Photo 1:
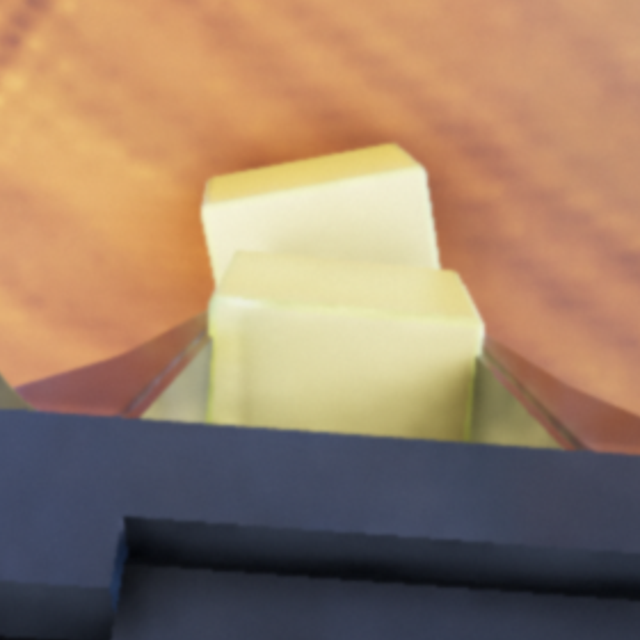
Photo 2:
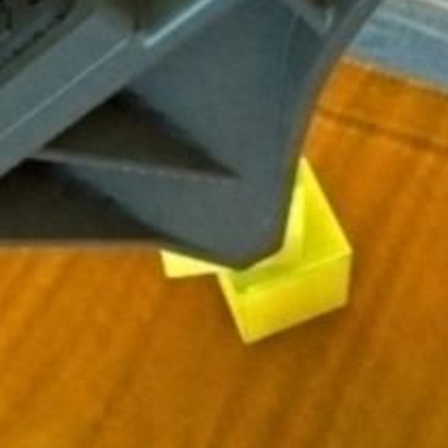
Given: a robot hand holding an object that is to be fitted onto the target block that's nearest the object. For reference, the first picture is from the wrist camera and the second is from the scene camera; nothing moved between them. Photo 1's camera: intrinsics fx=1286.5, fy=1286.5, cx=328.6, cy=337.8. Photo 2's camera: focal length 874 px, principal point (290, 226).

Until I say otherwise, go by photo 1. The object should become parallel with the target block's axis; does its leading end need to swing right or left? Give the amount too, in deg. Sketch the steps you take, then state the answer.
Leading end at (336, 375)
20 mm back along its center line: (336, 422)
If it were straight, that would be at (349, 424)
The difference has a component of 12.9 px left
At about 8.8 px/mm, that's 12.9 / 8.8 = 1.5 mm
Its tail end leans asin(1.5 / 20) = 4° that way, so its leading end points right
So: left, 4°
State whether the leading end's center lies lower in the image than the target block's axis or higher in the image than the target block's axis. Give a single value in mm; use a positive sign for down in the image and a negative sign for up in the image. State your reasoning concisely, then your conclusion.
Leading end at (336, 375), target block at (331, 292)
Gap along the axis ≈ 6.4 mm
Pushed straight on, it lands at (332, 362)
Its miss has a component of 70.0 px down in the image
Scale that way ≈ 7.34 px/mm
Offset = 70.0 / 7.34 = 9.5 mm
So: 9.5
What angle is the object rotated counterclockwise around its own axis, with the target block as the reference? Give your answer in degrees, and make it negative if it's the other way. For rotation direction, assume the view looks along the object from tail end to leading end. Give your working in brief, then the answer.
Across its leading end, its midline runs from (224, 366) to (447, 384)
Matched to the target block, that would run from (226, 394) to (446, 356)
So it's rolled about 15° clockwise
So: -15
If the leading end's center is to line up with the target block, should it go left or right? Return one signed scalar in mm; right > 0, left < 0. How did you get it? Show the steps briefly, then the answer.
Leading end at (336, 375), target block at (331, 292)
Gap along the axis ≈ 6.4 mm
Pushed straight on, it lands at (332, 362)
Its miss has a component of 1.1 px right
Scale that way ≈ 7.54 px/mm
Offset = 1.1 / 7.54 = 0.1 mm
So: -0.1
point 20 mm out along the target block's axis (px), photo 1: (343, 329)
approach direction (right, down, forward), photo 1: [-0.07, -0.25, 0.97]
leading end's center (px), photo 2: (231, 217)
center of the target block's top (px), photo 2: (272, 222)
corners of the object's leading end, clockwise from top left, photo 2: (159, 175), (289, 160), (307, 262), (166, 279)
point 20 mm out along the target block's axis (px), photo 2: (269, 177)
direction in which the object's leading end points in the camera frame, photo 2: [0.01, 0.55, 0.83]
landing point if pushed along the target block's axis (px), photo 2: (233, 230)
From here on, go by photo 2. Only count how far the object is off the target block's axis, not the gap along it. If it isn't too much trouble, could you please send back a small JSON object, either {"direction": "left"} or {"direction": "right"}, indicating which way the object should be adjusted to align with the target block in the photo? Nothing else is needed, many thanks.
{"direction": "right"}
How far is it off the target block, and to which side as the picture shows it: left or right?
9.5 mm to the left
